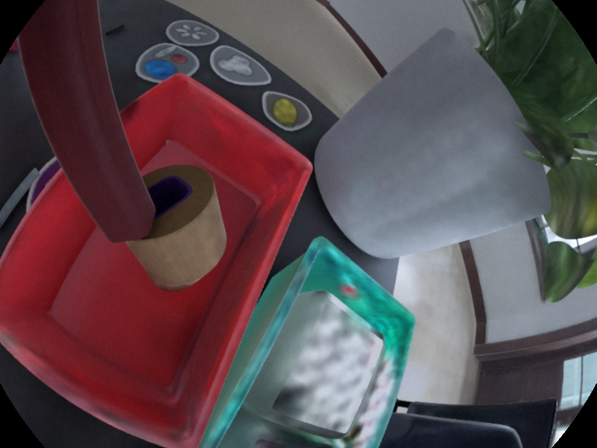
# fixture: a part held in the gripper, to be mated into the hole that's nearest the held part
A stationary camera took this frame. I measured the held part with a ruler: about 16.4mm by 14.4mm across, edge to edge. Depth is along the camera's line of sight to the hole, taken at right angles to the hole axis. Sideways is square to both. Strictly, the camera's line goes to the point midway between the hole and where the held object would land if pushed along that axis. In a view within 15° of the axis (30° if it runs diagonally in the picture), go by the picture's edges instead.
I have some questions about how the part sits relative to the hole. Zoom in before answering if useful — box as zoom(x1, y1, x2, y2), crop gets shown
zoom(0, 90, 300, 390)
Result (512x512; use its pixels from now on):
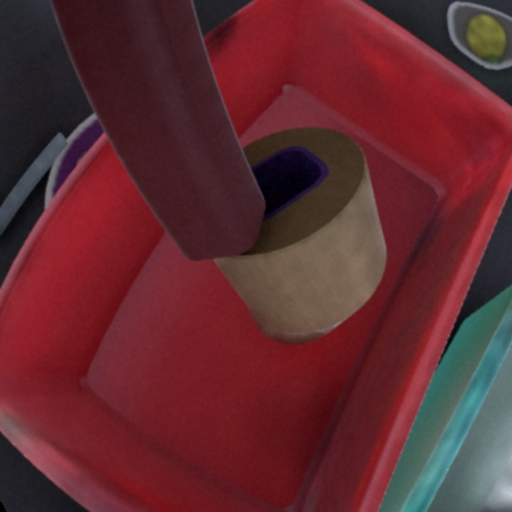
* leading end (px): (224, 226)
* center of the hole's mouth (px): (275, 180)
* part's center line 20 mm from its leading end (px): (176, 138)
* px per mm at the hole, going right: 4.9
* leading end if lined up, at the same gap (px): (274, 178)
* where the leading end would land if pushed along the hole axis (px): (225, 229)
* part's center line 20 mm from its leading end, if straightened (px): (177, 136)
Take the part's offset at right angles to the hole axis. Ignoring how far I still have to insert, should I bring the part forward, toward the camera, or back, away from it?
I should bring it back.
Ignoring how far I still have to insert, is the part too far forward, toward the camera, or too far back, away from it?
It's too far forward.
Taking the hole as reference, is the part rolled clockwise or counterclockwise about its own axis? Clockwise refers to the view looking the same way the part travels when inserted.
clockwise
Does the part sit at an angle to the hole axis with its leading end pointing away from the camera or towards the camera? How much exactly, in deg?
1° away
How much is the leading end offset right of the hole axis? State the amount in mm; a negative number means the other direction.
-13
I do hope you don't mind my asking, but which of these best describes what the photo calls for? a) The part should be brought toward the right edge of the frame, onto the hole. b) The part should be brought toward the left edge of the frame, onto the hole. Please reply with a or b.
a
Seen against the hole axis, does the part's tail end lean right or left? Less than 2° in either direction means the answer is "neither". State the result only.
neither
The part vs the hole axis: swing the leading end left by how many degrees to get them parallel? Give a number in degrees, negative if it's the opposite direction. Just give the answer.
1
